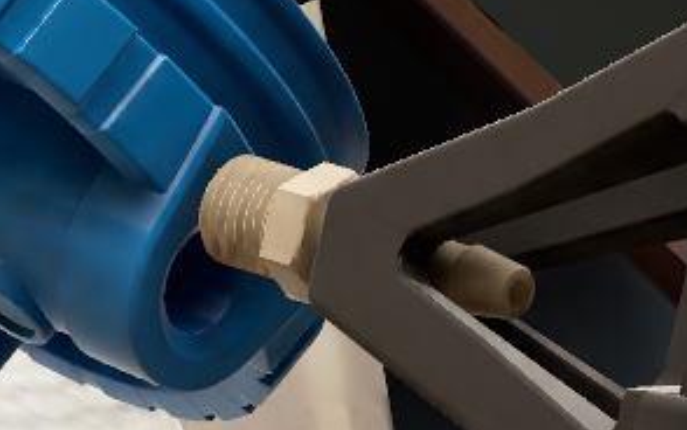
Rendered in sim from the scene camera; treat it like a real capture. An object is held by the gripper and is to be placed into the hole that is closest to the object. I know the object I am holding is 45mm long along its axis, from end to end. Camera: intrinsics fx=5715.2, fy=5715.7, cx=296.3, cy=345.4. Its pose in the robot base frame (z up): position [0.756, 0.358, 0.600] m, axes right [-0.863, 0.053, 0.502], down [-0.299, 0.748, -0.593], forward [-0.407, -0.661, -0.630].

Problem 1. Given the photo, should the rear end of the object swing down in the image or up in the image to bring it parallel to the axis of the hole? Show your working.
Leading end at (234, 208)
30 mm back along its center line: (423, 265)
If it were straight, that would be at (417, 281)
The difference has a component of 17.0 px up in the image
At about 8.6 px/mm, that's 17.0 / 8.6 = 2.0 mm
Its rear end leans asin(2.0 / 30) = 4° that way, so its leading end points down in the image
Answer: down

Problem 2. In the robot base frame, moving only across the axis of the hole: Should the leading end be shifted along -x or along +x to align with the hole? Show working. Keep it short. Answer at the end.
Move down in the image ≈ 9.3 mm, along [0.04, 0.67, -0.74]
Move farther from the camera ≈ 6.5 mm, along [-0.89, -0.31, -0.33]
x: 9.3 × 0.04 + 6.5 × -0.89 = -5.4 mm
Answer: -x

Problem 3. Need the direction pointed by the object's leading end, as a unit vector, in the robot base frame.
[0.46, -0.63, -0.63]

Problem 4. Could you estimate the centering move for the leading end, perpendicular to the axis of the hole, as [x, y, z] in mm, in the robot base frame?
[-5.4, 4.2, -9.1]

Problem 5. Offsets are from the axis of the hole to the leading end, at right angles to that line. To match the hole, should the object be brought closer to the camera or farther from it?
Farther

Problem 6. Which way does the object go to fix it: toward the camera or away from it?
Away from the camera, 6.5 mm.

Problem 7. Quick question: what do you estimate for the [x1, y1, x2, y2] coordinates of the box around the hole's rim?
[165, 216, 265, 352]

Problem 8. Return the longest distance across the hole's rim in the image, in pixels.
143 px

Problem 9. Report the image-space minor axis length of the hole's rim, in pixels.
91 px

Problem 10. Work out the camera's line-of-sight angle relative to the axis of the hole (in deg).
50 degrees

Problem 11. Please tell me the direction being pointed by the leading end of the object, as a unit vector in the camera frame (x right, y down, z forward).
[-0.74, -0.24, 0.63]

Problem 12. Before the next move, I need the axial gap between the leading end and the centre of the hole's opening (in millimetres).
3.6 mm

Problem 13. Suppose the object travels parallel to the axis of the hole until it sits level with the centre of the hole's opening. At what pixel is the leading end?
(212, 199)

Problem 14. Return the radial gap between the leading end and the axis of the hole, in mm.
11.3 mm
